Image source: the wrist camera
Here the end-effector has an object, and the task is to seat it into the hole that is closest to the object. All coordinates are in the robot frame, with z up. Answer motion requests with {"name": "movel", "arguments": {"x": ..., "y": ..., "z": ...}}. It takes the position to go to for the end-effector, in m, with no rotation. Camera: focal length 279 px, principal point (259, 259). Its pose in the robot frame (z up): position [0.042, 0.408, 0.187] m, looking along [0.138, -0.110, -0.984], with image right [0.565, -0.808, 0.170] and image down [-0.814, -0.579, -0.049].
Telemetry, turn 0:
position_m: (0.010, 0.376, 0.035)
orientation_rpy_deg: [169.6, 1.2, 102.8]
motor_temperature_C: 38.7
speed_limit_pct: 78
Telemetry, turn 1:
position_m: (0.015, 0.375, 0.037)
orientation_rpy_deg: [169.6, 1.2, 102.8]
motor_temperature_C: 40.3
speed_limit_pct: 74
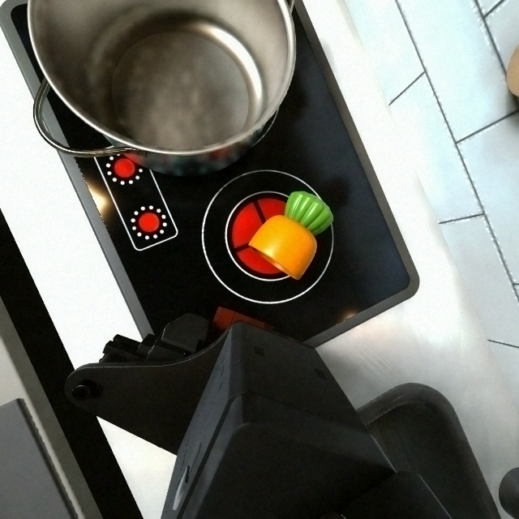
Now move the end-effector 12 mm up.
{"name": "movel", "arguments": {"x": 0.015, "y": 0.375, "z": 0.049}}
